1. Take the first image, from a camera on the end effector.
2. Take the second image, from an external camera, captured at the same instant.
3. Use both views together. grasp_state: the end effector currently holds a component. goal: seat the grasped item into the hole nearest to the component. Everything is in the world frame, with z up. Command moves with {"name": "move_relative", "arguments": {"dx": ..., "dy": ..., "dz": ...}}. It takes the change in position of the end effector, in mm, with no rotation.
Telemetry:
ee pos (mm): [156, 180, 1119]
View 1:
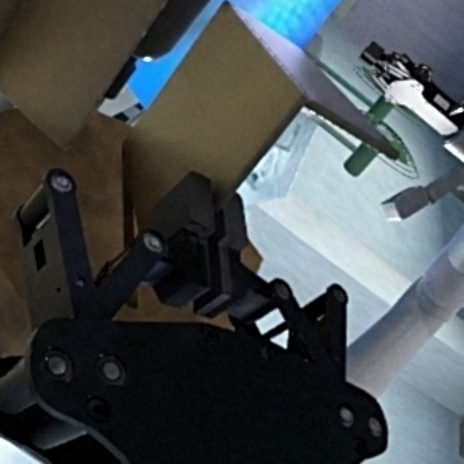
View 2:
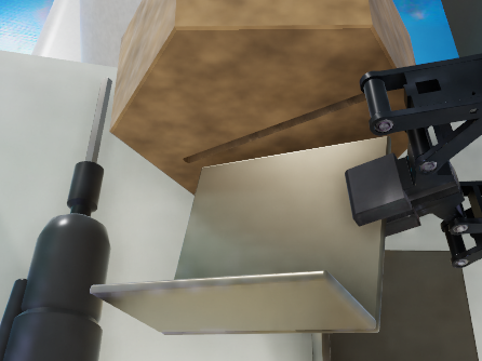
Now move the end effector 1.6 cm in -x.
{"name": "move_relative", "arguments": {"dx": -16, "dy": 0, "dz": 0}}
